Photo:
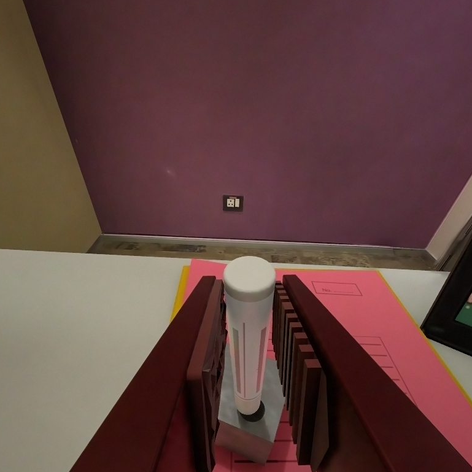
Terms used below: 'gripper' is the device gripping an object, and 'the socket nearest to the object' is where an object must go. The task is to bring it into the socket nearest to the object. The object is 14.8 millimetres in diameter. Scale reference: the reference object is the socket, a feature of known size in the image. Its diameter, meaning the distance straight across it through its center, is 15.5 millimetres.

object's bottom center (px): [247, 402]
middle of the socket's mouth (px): [252, 408]
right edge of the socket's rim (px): [264, 411]
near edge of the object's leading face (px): [245, 415]
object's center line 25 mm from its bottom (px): [247, 386]
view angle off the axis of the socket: 25 degrees
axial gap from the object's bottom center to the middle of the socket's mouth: 0.45 cm
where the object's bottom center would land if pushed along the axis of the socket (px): [247, 405]
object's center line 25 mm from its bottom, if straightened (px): [251, 379]
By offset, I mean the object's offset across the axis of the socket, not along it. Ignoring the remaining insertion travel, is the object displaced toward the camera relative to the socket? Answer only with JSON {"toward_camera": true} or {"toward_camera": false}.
{"toward_camera": false}
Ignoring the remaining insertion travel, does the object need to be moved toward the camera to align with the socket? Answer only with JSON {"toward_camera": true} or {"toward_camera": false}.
{"toward_camera": true}
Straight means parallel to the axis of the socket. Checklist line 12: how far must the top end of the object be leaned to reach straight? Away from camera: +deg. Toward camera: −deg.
8°
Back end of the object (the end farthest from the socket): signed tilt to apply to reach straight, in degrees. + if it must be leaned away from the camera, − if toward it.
8°
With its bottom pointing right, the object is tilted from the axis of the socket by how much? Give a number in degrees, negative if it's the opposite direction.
3
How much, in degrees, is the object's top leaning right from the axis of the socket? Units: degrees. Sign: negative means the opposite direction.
-3
